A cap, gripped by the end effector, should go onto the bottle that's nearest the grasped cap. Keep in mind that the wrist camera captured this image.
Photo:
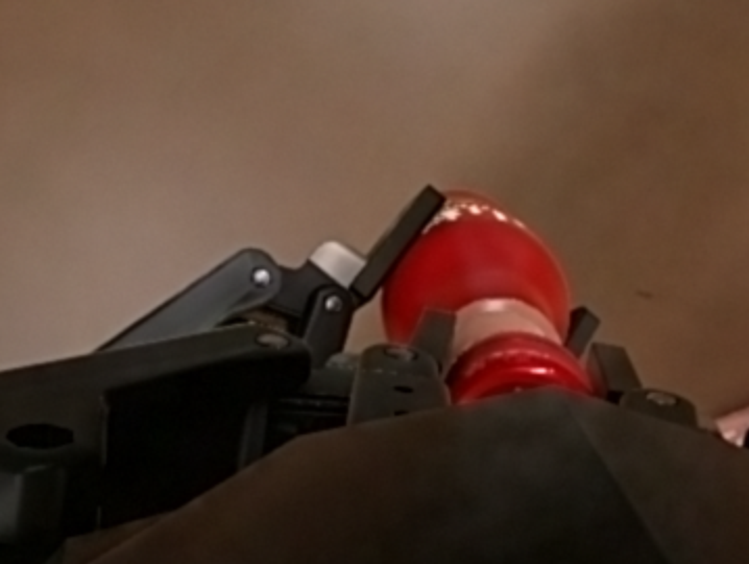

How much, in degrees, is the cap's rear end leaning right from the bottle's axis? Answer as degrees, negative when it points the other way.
-5

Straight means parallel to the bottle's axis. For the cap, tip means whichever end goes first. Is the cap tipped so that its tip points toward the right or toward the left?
Its tip points toward the right.

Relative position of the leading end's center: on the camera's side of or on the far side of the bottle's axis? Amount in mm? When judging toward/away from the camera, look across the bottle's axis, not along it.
Far side, 0.6 mm
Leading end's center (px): (516,404)
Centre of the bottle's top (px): (506,389)
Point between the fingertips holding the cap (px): (515,380)
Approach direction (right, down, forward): [-0.11, -0.13, 0.98]
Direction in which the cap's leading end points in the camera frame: [-0.02, -0.14, 0.99]
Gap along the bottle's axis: 8.8 mm
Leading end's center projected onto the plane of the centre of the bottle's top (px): (511,390)
